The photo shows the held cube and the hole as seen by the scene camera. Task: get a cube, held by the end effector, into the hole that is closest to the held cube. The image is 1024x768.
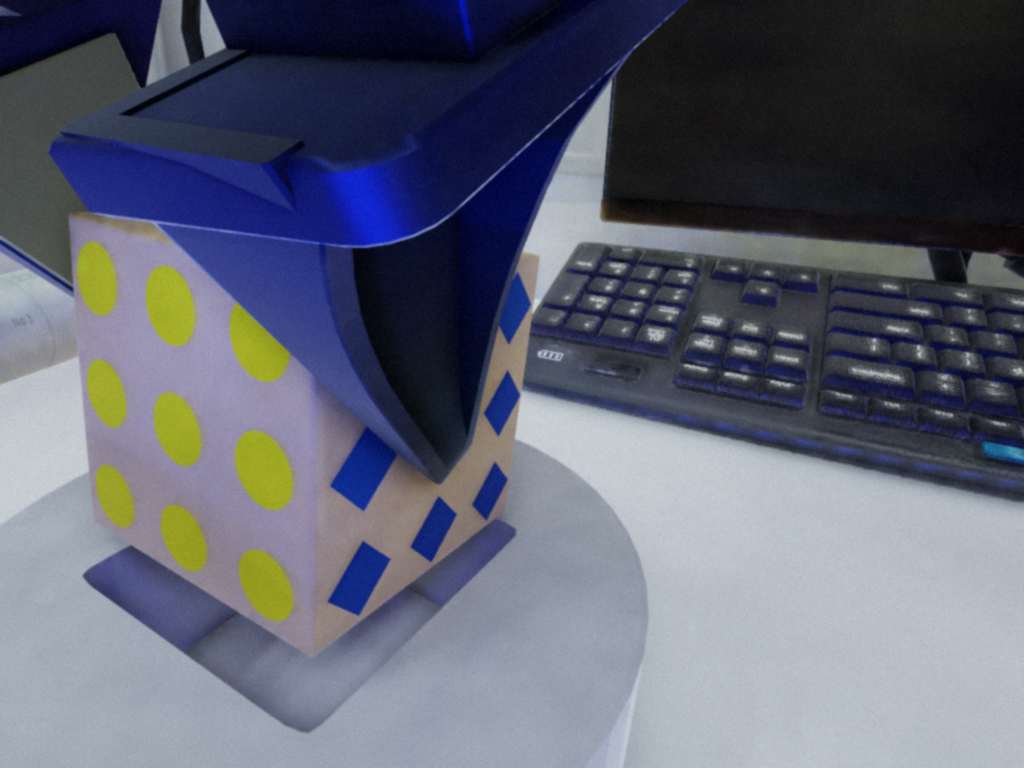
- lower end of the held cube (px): (316, 519)
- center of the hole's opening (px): (316, 549)
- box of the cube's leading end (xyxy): [92, 436, 505, 667]
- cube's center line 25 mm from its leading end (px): (319, 405)
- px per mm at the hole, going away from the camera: 3.1
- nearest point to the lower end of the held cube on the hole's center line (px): (315, 533)

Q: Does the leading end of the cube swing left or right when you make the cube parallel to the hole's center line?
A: right

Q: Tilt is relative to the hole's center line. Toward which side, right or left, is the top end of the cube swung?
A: right

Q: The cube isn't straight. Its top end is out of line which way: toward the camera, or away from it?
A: away

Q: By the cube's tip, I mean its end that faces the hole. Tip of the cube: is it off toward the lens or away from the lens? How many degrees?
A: Toward the lens, 3°

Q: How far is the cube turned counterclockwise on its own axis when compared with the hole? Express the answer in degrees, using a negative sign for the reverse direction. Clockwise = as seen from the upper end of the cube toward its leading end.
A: 1

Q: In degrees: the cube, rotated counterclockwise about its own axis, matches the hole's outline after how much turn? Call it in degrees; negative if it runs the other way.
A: -1

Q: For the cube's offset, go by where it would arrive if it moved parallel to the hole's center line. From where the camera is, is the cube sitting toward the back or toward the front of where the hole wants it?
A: back
